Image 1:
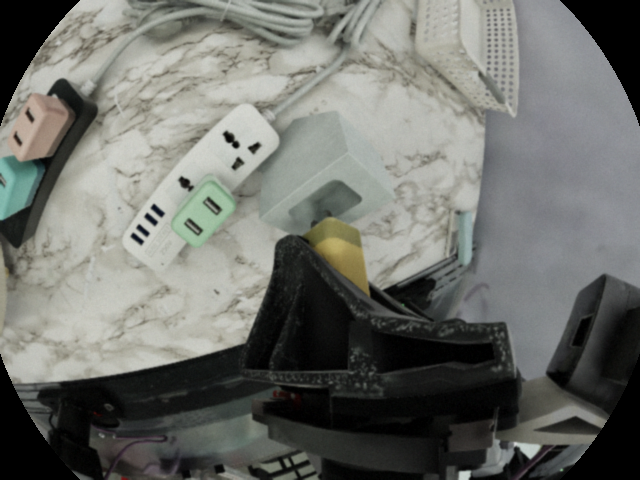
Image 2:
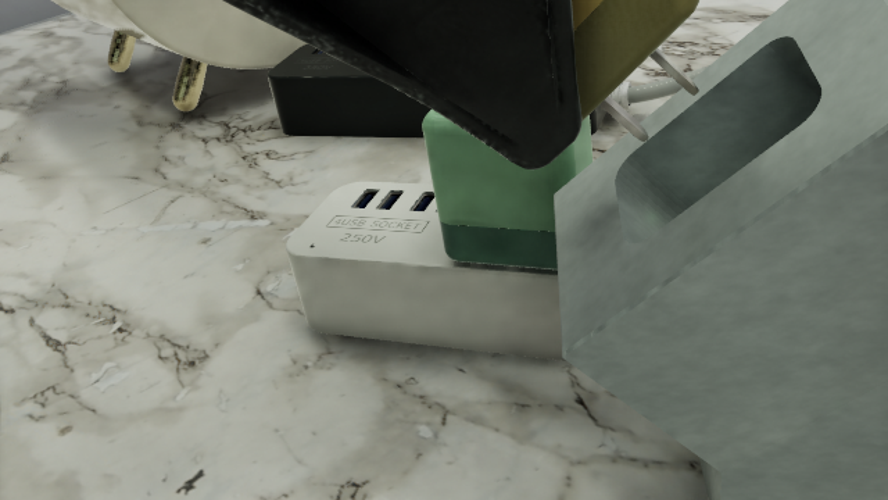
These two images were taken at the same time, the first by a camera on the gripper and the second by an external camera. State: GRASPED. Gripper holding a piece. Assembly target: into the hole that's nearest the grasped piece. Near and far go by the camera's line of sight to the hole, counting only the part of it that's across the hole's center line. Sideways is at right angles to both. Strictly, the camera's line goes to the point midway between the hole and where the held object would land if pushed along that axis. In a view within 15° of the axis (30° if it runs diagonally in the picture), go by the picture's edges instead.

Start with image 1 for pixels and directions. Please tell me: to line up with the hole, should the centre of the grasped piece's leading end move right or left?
right
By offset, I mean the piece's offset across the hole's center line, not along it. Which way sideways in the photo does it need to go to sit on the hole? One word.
right
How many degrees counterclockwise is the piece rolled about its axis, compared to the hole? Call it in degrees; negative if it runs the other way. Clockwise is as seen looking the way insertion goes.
7
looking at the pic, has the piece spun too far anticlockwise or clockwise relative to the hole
anticlockwise
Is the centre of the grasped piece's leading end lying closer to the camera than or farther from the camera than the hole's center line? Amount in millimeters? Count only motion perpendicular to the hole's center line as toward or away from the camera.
0.7 mm closer
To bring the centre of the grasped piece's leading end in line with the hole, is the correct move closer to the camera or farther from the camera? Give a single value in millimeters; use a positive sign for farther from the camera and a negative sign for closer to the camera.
0.7
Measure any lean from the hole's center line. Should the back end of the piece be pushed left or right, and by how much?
Right, 2°
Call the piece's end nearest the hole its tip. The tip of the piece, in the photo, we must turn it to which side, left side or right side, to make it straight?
left
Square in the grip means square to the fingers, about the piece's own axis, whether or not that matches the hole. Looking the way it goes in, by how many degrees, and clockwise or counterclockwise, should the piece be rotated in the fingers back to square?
It should be rotated 8° clockwise back to square.
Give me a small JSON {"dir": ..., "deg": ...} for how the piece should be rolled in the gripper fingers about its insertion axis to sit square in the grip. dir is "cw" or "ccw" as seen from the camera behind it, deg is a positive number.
{"dir": "cw", "deg": 8}
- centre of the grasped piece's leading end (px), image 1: (321, 216)
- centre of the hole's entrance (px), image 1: (324, 206)
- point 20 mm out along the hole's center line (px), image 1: (327, 231)
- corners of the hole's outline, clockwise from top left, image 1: (284, 213), (335, 176), (365, 200), (315, 229)
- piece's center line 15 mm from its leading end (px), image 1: (322, 236)
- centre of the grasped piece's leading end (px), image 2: (669, 114)
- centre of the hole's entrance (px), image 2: (707, 140)
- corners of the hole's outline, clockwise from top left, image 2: (612, 168), (787, 26), (830, 103), (625, 254)
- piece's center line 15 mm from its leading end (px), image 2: (616, 65)
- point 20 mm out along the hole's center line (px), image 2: (637, 75)
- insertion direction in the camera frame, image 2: [0.75, 0.55, 0.37]
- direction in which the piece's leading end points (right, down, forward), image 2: [0.76, 0.56, 0.34]
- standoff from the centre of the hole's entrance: 8.3 mm
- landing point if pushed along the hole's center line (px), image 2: (697, 139)
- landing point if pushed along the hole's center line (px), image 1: (320, 206)
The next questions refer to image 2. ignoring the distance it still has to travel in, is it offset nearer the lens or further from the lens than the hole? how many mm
further from the lens, 2.7 mm
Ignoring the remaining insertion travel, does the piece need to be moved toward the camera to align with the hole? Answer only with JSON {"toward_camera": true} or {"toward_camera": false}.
{"toward_camera": true}
